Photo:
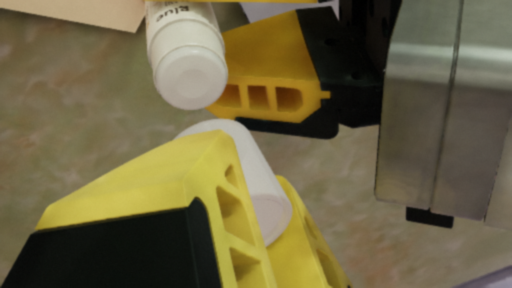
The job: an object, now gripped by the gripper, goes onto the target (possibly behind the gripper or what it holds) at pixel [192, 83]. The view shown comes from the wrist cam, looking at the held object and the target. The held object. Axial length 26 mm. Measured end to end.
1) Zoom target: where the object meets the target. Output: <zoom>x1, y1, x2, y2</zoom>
<zoom>90, 0, 290, 200</zoom>
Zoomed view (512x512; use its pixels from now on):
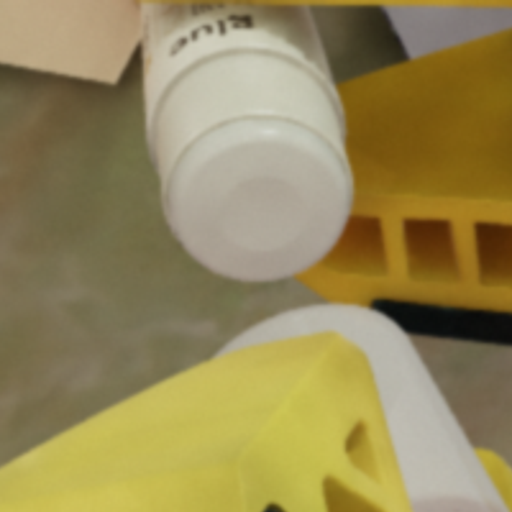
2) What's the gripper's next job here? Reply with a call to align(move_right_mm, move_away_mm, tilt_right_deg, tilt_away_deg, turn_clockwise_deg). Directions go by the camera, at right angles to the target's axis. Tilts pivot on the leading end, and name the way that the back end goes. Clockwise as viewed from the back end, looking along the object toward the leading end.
align(-1.1, -9.1, -11, -8, 0)
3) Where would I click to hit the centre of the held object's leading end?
(302, 394)
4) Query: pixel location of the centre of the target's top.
(261, 214)
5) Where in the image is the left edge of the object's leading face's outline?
(185, 432)
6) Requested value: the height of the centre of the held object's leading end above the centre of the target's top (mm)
22.3 mm
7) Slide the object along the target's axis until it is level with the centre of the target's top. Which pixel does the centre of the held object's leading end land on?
(281, 277)
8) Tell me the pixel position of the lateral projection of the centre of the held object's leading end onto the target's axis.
(280, 328)
